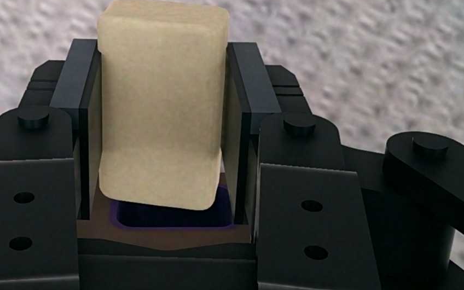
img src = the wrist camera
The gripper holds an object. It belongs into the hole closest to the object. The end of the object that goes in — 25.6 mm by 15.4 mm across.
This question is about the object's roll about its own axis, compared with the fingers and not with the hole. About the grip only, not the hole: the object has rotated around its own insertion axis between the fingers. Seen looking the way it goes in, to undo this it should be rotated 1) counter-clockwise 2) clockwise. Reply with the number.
1
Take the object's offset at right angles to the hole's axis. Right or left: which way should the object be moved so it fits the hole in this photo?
right
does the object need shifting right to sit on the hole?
yes
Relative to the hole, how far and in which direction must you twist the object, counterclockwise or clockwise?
Twist it 12° counterclockwise.
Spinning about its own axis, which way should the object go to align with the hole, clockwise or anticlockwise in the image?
It should go anticlockwise.
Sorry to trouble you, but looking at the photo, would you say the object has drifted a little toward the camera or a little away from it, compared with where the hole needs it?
toward
